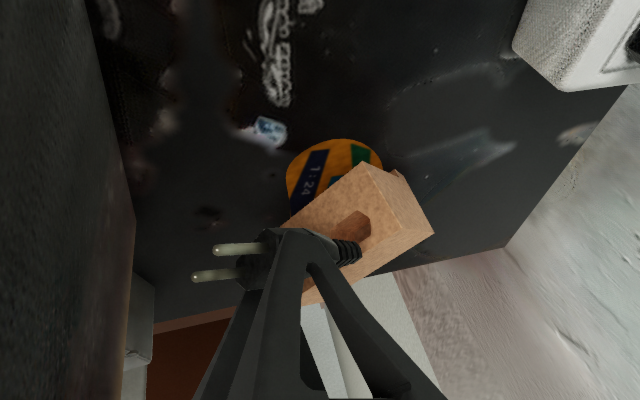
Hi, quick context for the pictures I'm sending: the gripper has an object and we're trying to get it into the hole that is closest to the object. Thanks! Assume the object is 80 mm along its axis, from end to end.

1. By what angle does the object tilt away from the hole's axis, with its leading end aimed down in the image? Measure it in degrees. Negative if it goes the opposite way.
-4
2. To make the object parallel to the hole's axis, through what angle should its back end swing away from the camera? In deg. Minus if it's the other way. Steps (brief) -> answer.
If it were straight, the object would be seen about 28° from end-on
It's seen about 41° from end-on
Its back end leans 41 - 28 = 13° away from the camera, so its leading end points towards the camera
So: -13
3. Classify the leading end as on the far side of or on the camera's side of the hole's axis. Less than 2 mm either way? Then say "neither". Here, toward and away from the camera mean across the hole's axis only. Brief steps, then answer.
Leading end at [354, 252], hole at [349, 232]
Gap along the axis ≈ 1.6 mm
Pushed straight in, it lands at [355, 252]
Its miss has a component of 6.7 px towards the camera
Scale that way ≈ 1.74 px/mm
Offset = 6.7 / 1.74 = 3.9 mm
So: camera's side
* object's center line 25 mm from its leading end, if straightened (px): [327, 252]
